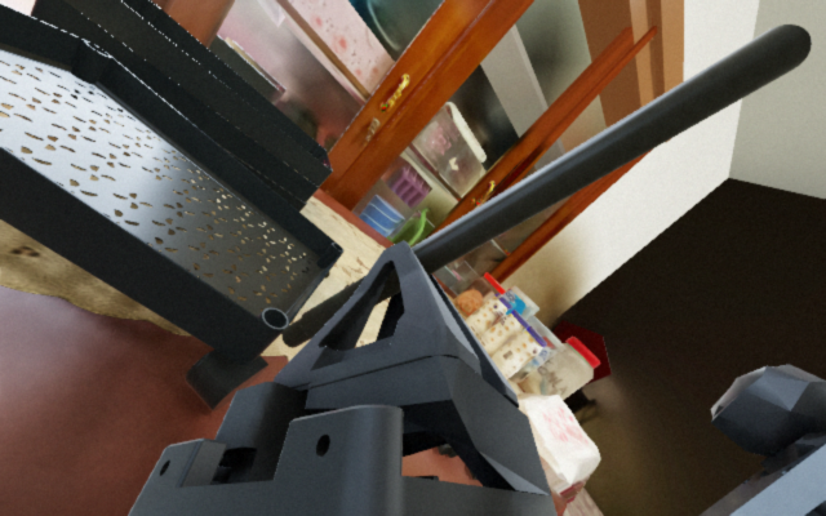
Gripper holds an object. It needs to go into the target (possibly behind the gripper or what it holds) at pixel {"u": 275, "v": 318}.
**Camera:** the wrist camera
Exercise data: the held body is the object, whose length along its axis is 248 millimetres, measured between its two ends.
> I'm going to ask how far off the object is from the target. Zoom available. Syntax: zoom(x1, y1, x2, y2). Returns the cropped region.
zoom(230, 270, 360, 400)
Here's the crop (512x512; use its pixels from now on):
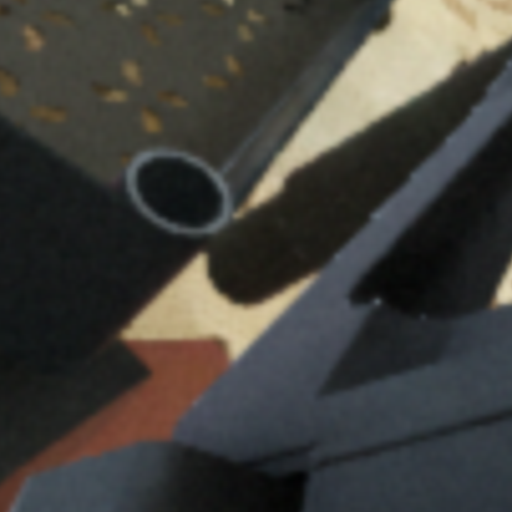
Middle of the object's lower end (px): x=240, y=265
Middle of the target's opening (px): x=180, y=191
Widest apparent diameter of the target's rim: 90 px
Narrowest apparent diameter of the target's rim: 60 px
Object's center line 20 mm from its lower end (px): x=336, y=209
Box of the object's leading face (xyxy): [201, 224, 277, 308]
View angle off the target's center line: 51.0°
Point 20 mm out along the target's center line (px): x=255, y=107
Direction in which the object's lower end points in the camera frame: [-0.83, 0.50, 0.25]
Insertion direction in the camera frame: [-0.69, 0.70, 0.19]
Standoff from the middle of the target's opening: 3.3 mm
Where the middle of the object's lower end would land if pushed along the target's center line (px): x=228, y=279
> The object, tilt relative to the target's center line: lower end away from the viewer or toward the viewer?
Away
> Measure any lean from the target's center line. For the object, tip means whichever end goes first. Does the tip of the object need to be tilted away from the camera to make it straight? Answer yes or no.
no
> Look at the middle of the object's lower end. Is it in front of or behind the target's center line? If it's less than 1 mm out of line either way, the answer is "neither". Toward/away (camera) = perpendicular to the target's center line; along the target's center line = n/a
In front
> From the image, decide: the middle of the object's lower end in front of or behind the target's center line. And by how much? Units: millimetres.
9.2 mm in front
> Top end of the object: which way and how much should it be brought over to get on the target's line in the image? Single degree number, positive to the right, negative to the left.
-13.1°
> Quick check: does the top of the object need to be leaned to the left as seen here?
Yes.
